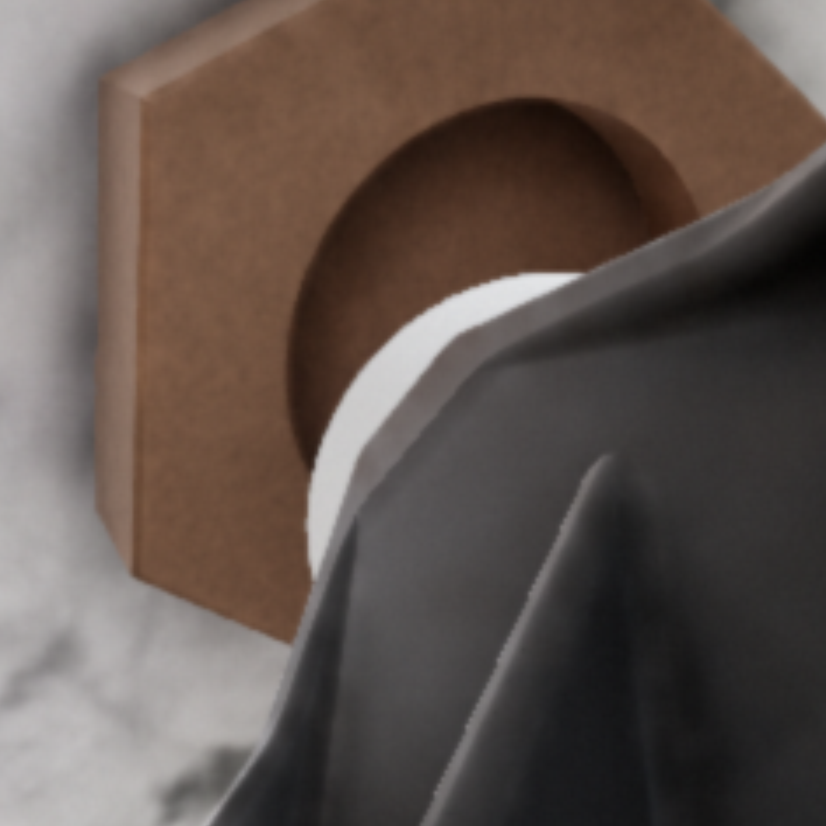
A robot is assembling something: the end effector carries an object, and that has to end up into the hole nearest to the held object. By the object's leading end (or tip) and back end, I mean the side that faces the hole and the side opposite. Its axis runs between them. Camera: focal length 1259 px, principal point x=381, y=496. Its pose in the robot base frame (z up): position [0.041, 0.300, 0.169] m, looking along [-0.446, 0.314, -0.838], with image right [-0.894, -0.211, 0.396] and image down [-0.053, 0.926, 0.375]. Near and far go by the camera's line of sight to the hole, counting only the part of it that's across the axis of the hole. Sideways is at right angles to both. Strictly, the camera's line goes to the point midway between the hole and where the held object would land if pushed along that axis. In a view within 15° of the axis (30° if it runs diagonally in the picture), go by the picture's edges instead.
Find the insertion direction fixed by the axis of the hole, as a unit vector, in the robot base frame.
[0.00, 0.00, -1.00]
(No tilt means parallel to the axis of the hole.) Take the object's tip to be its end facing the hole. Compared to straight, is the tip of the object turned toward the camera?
No
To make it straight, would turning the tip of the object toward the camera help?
Yes
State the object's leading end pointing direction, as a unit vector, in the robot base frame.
[-0.20, 0.13, -0.97]
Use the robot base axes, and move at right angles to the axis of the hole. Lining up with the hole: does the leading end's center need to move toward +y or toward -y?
-y
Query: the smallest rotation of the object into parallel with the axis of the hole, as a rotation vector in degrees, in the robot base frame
[-8, -12, 0]
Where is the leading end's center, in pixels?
x=534, y=508
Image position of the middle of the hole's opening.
x=512, y=347
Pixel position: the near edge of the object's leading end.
x=342, y=388
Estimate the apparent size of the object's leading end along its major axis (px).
468 px
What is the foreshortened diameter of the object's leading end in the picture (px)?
423 px
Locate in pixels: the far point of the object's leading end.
x=705, y=615
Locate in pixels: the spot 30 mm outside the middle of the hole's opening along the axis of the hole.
x=687, y=446
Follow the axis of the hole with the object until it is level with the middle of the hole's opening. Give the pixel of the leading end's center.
x=454, y=447
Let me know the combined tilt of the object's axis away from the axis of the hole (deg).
14 deg
